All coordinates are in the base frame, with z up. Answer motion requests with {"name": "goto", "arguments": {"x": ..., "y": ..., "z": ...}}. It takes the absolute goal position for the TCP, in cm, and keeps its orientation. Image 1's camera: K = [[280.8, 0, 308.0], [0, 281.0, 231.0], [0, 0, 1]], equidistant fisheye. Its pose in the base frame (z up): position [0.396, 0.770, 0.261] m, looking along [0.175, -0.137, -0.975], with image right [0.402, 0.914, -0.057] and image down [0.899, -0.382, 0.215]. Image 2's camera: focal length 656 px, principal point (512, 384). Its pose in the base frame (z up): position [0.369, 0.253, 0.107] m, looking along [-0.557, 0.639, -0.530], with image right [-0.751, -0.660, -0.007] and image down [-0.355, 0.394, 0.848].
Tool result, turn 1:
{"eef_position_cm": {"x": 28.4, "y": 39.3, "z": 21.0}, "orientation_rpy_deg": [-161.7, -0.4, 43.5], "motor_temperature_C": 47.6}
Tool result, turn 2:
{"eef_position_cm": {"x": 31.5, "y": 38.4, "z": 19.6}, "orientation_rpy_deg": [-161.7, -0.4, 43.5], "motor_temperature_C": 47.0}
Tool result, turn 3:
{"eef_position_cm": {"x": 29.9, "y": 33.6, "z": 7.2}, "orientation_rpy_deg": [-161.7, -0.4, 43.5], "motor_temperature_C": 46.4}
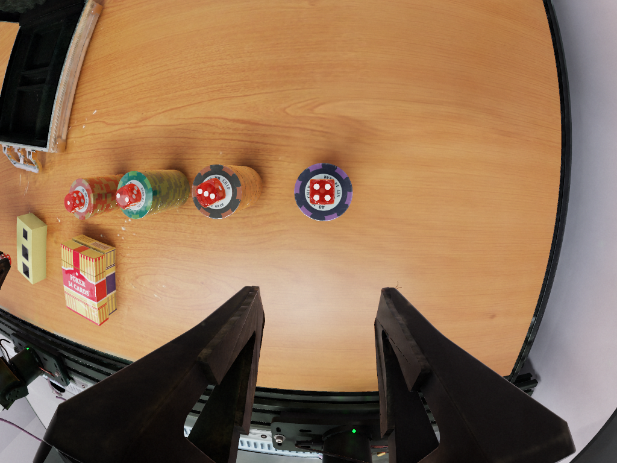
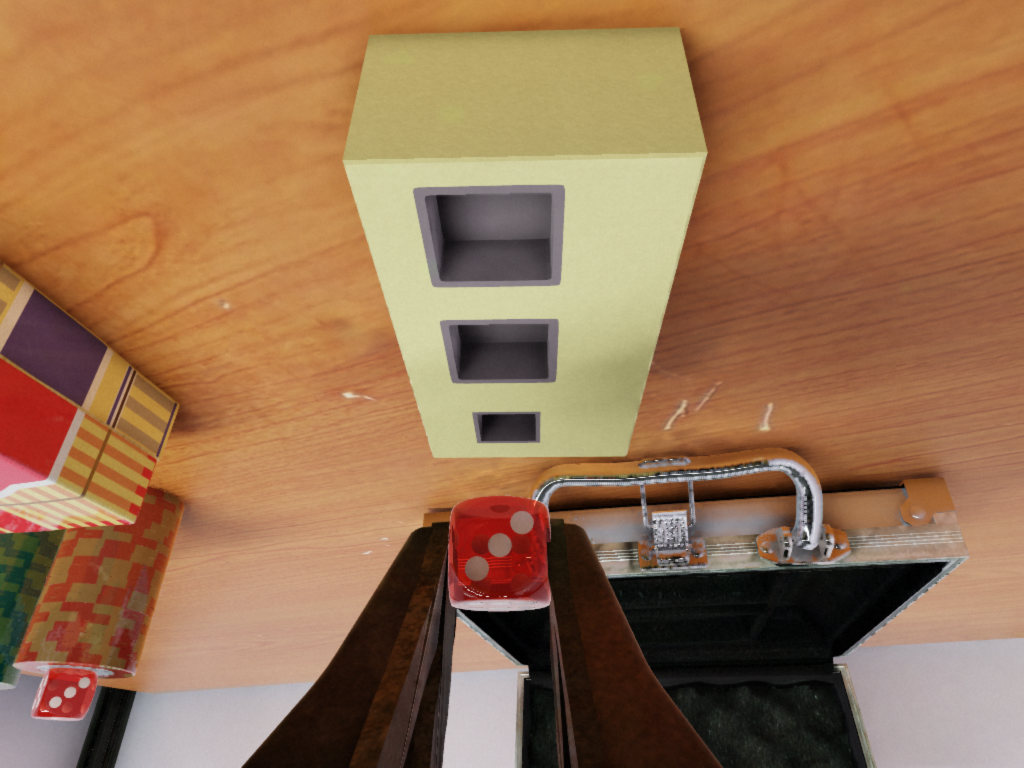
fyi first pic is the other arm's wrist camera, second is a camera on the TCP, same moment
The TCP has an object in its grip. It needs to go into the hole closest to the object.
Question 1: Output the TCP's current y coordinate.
33.6 cm

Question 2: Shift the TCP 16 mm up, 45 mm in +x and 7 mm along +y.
{"name": "goto", "arguments": {"x": 34.4, "y": 34.3, "z": 8.8}}

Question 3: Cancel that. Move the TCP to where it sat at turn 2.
{"name": "goto", "arguments": {"x": 31.5, "y": 38.4, "z": 19.6}}
